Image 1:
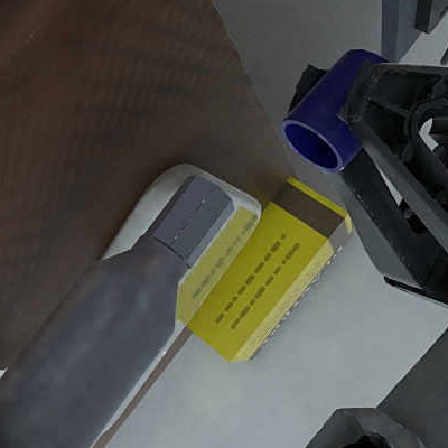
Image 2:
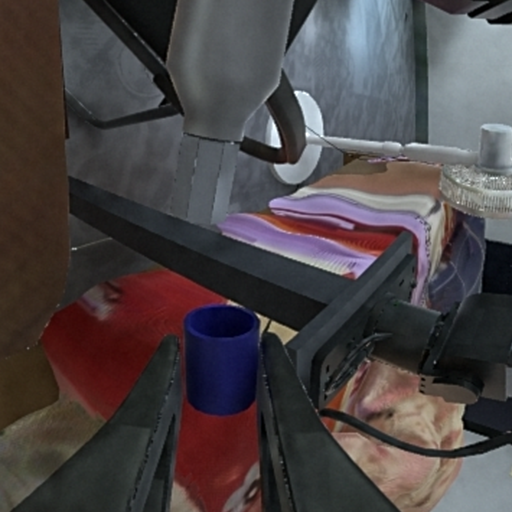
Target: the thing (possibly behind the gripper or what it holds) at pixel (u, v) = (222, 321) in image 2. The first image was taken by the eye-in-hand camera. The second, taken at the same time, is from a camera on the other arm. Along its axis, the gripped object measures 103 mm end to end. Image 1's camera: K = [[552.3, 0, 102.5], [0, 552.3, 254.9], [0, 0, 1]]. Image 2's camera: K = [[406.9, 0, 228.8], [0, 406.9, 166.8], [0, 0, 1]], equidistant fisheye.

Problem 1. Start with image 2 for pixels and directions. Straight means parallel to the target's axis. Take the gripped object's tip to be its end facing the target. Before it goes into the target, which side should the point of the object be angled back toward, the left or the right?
It should be angled back toward the right.

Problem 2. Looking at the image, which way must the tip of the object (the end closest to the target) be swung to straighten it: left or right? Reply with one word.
right

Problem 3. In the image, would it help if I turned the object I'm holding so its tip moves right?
Yes

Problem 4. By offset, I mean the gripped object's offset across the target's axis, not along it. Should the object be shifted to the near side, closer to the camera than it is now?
Yes

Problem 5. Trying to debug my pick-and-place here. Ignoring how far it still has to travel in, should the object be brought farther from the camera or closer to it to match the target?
Closer

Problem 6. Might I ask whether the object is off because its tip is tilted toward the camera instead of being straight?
No

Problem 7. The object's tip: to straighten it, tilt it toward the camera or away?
Toward, by 2.7°.

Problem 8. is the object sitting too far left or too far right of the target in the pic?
too far left
